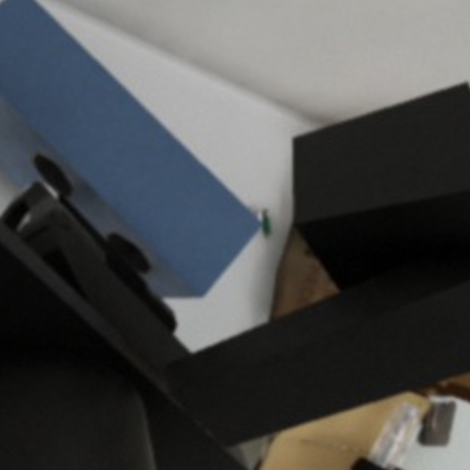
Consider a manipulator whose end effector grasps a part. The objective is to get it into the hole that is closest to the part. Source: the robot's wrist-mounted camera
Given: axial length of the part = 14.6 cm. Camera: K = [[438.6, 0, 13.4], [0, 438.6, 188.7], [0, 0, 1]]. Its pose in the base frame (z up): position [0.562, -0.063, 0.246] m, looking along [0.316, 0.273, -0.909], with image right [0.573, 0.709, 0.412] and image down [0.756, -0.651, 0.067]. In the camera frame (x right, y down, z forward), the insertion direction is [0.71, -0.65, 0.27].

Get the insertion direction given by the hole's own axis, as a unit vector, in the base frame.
[0.00, 1.00, 0.00]
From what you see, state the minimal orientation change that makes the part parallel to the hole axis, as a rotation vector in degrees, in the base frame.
[-7, 0, -7]
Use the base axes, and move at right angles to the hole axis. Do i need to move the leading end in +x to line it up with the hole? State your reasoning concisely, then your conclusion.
Move down in the image ≈ -3.1 mm, along [0.93, 0.00, 0.37]
Move away from the camera ≈ -0.3 mm, along [0.37, 0.00, -0.93]
x: -3.1 × 0.93 + -0.3 × 0.37 = -3.0 mm
So: No
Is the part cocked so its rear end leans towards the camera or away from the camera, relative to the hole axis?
Away
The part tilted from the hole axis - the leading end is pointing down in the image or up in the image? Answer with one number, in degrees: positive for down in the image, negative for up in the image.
-4
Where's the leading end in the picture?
[49, 189]
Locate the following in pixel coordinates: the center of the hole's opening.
[53, 175]
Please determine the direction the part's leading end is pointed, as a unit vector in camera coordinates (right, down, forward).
[0.67, -0.73, 0.12]
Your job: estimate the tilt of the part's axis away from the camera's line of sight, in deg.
80°
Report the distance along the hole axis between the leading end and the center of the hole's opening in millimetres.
5.5 mm
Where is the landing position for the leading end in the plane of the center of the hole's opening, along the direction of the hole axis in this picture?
[57, 180]
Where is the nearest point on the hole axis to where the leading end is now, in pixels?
[44, 183]
